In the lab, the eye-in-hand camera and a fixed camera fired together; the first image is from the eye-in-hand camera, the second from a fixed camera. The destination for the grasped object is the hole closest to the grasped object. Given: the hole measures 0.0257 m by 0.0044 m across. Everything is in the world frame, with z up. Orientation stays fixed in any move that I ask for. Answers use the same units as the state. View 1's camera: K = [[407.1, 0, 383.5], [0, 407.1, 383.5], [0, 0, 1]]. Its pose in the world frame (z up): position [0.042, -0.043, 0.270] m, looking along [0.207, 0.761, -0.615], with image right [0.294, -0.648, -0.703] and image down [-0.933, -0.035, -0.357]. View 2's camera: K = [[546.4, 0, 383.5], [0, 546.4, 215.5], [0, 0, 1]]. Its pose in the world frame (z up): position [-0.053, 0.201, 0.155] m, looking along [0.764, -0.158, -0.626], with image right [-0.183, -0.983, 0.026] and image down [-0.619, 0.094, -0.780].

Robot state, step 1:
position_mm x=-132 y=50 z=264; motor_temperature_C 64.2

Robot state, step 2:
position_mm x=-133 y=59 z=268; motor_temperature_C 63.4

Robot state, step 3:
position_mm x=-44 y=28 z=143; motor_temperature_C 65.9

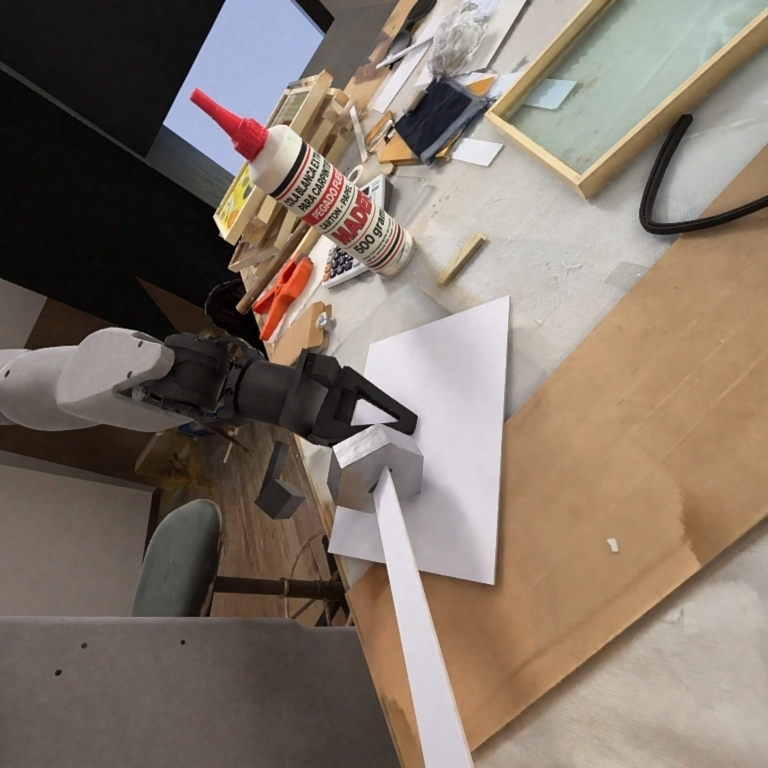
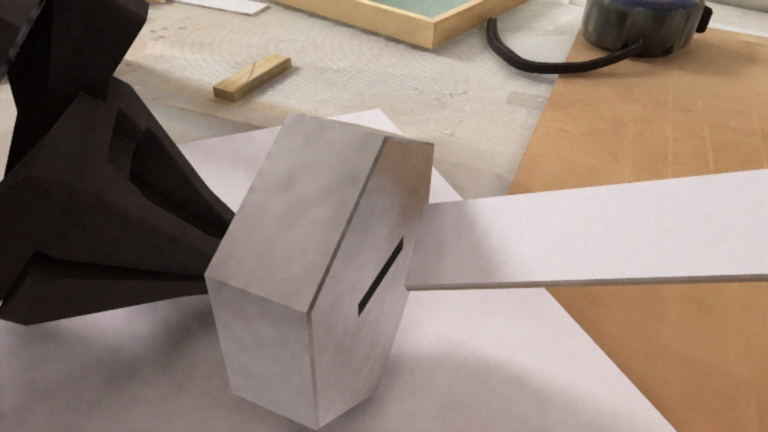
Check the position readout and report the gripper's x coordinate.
-44 mm

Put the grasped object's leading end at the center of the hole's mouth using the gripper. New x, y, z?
x=-45 y=36 z=136

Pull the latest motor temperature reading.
65.9 C

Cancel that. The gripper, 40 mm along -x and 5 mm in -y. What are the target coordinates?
x=-84 y=23 z=143
